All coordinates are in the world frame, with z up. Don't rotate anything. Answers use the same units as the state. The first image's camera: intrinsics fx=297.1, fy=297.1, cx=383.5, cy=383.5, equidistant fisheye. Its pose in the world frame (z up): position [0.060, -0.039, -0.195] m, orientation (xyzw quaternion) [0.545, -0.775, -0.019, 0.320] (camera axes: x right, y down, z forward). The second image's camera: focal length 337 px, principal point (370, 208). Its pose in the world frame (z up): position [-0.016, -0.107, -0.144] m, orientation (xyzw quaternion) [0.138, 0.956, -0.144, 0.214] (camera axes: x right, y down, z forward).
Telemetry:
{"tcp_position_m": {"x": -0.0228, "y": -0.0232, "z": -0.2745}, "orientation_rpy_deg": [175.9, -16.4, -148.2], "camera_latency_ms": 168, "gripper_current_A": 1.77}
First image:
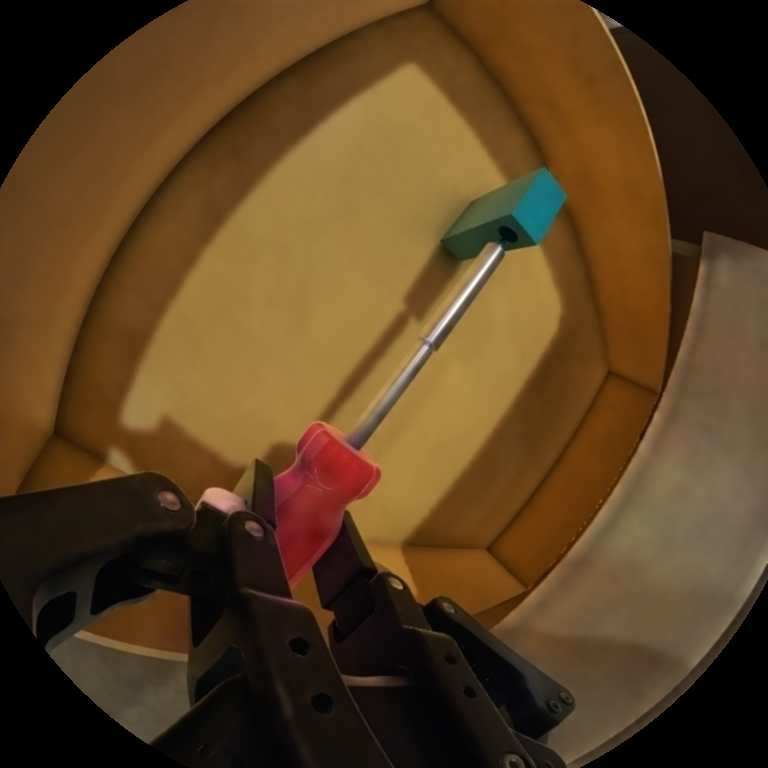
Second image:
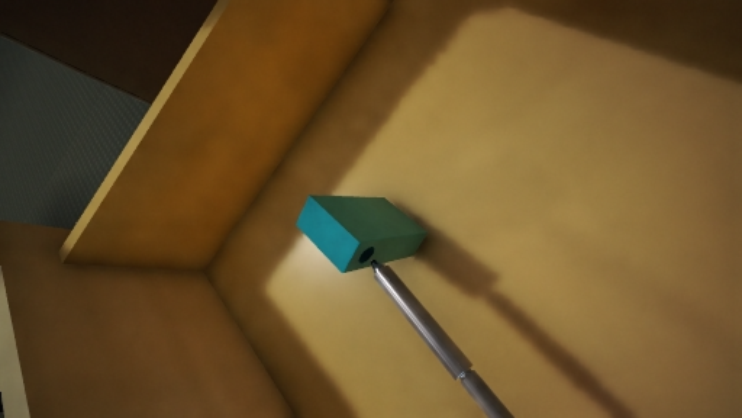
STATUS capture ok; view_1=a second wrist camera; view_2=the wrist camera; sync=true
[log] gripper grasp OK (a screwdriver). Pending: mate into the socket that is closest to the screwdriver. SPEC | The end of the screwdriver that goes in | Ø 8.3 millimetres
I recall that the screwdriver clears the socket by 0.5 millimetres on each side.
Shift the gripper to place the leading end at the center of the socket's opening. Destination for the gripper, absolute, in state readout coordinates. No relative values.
{"x": -0.0209, "y": -0.0260, "z": -0.2741}
